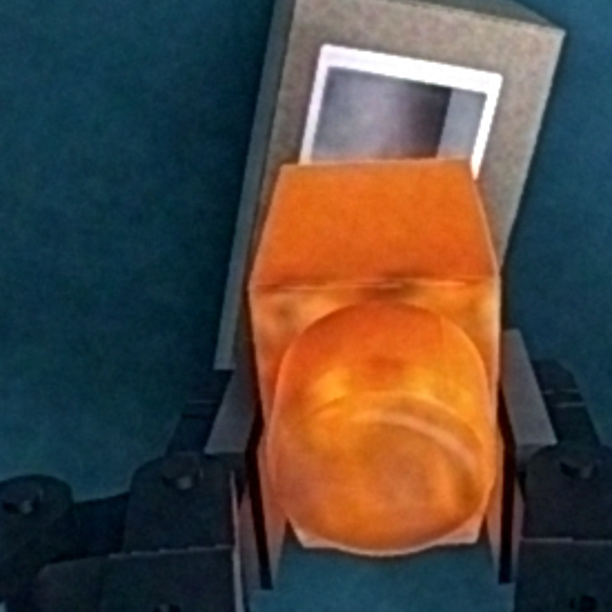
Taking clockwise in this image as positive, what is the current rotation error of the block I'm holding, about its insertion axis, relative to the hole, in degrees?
-14.5°
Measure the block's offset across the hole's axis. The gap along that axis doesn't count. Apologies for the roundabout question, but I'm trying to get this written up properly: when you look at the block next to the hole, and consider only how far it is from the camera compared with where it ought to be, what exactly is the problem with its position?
It's too far from the camera
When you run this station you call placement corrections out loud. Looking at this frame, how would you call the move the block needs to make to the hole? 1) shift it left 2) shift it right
2
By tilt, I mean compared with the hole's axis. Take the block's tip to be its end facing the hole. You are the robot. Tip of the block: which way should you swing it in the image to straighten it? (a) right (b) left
b
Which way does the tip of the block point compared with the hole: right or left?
Right
